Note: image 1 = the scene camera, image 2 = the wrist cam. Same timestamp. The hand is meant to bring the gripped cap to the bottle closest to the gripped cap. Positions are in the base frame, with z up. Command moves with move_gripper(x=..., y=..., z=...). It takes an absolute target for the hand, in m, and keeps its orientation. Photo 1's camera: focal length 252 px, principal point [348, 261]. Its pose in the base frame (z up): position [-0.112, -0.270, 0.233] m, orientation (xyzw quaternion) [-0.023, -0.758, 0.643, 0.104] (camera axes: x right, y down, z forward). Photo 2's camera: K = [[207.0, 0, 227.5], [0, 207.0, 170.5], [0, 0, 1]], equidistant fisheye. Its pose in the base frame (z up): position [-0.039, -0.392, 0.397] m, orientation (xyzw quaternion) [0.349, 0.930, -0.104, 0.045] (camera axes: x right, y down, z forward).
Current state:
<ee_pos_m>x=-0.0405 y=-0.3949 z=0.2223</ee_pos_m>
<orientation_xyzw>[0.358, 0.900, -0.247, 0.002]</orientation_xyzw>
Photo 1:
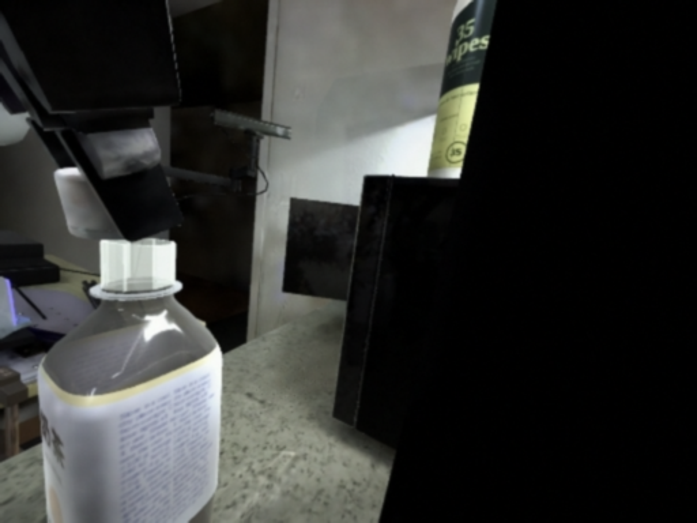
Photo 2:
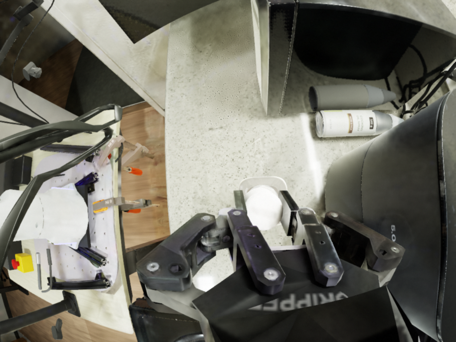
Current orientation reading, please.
[0.358, 0.900, -0.247, 0.002]

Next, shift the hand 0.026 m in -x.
move_gripper(x=-0.0665, y=-0.3949, z=0.2223)
